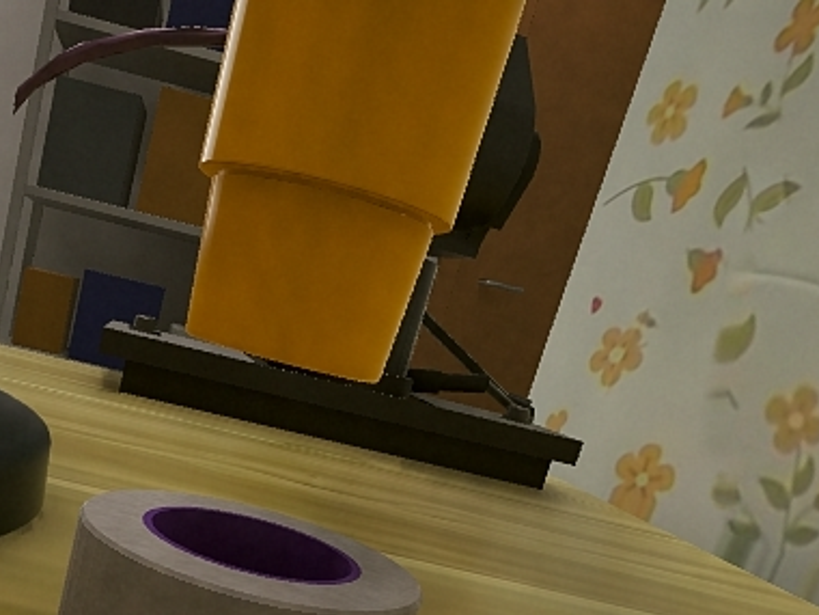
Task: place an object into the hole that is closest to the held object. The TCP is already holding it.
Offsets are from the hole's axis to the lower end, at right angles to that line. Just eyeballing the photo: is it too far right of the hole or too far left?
It's too far left.
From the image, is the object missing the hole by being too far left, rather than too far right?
Yes
